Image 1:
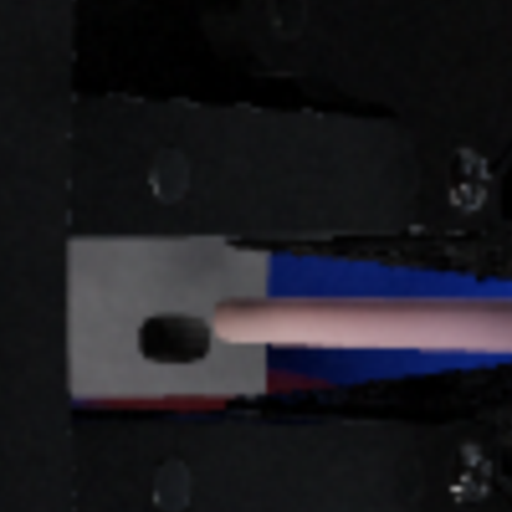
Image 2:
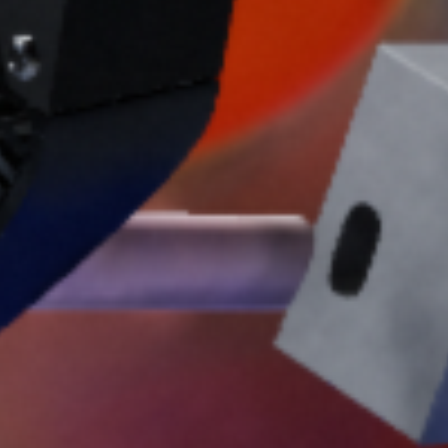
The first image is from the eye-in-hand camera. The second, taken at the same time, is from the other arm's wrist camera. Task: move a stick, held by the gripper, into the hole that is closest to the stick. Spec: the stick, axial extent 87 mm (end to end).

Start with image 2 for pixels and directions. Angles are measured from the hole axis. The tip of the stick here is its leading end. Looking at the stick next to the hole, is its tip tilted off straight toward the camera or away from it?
Its tip is tilted off away from the camera.

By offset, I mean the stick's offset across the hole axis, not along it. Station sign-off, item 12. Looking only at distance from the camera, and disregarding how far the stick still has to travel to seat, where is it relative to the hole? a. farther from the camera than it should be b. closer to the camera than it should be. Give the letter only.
b

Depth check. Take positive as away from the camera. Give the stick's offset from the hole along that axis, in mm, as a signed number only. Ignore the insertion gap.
-3.0

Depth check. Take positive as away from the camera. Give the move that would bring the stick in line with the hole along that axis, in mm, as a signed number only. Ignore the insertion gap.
+3.0

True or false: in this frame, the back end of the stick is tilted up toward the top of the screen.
True

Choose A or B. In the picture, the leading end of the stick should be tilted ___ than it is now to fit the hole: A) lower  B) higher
B

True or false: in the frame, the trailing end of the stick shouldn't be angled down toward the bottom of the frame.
False

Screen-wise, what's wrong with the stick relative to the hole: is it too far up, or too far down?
It's too far down on the screen.

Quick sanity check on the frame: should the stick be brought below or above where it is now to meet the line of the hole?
Above

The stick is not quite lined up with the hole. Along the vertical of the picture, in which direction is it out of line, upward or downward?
Downward
